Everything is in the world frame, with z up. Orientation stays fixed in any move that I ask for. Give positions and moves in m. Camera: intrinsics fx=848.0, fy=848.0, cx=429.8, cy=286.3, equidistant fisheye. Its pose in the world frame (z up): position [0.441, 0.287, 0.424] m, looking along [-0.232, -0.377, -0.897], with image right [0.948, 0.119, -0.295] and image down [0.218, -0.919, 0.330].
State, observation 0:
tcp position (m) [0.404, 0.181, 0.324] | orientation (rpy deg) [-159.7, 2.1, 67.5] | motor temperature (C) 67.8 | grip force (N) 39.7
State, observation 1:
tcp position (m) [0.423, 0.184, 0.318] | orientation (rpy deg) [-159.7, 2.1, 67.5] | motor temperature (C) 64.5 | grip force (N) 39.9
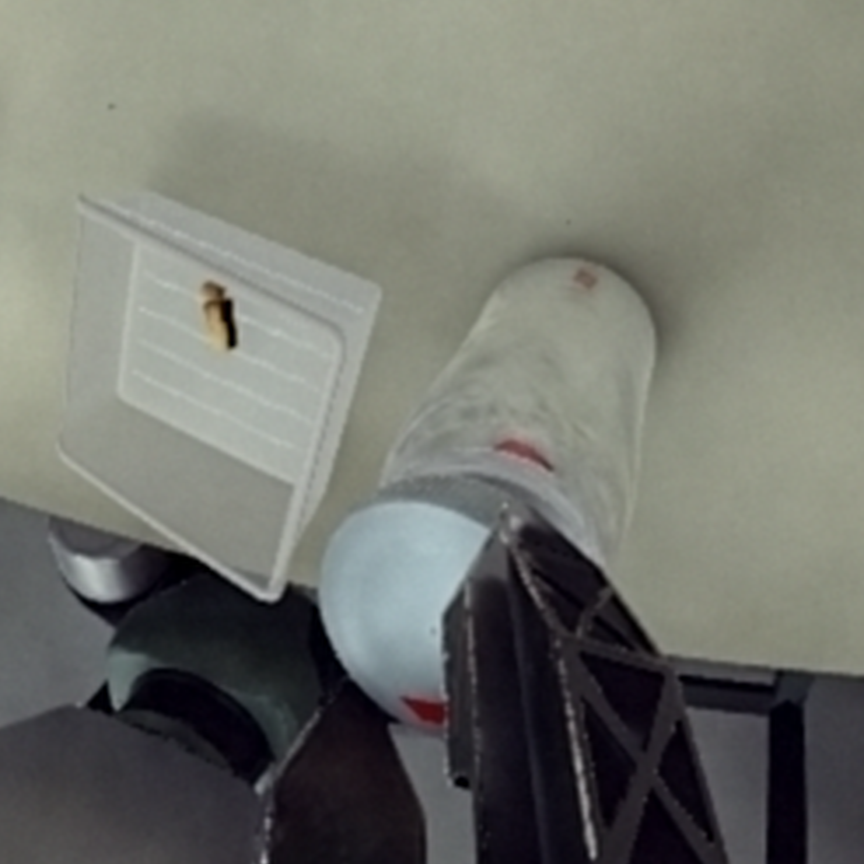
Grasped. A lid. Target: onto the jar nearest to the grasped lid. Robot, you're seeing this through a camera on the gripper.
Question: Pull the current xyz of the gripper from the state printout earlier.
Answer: [0.423, 0.184, 0.318]
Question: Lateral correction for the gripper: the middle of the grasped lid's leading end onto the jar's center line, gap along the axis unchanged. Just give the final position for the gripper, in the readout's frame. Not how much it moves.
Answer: [0.424, 0.186, 0.318]
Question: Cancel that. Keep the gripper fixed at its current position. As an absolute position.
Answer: [0.423, 0.184, 0.318]
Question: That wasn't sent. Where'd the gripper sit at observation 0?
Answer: [0.404, 0.181, 0.324]
